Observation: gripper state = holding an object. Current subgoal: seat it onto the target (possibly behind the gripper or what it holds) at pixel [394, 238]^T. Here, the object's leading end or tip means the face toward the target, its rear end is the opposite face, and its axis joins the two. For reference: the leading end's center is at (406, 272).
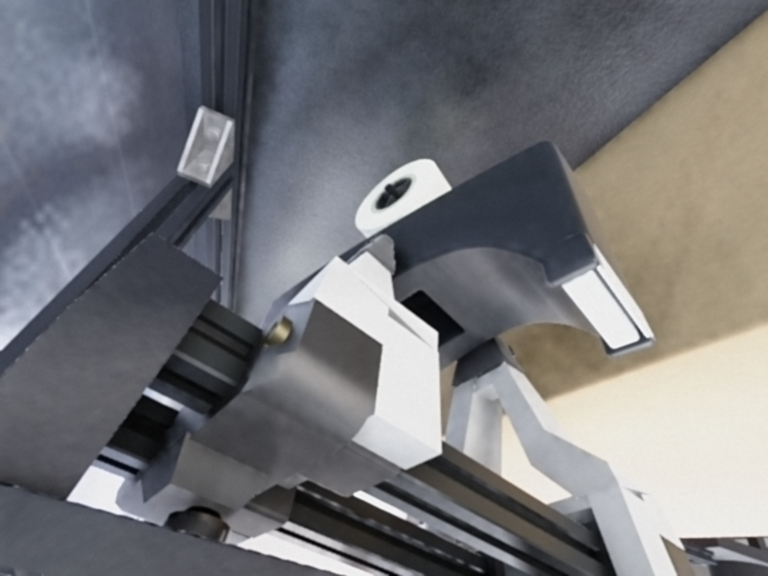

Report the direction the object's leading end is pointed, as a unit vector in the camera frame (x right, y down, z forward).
[0.14, -0.67, 0.73]

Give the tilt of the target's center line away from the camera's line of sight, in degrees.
42 deg

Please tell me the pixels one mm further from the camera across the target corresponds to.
1.5

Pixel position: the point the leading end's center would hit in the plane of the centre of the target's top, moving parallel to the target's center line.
(412, 244)

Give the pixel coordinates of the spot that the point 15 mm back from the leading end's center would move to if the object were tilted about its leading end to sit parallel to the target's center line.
(400, 297)

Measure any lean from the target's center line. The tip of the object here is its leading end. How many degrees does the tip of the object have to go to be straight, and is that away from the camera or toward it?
7°, toward the camera

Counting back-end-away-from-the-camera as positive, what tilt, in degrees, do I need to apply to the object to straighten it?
7 degrees

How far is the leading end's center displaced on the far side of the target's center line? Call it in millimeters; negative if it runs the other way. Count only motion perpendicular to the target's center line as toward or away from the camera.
1.1

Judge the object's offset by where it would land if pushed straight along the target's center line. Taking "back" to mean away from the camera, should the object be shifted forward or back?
forward

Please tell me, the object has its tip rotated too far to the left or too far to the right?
Too far to the left.

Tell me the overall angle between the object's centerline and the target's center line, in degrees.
7 deg
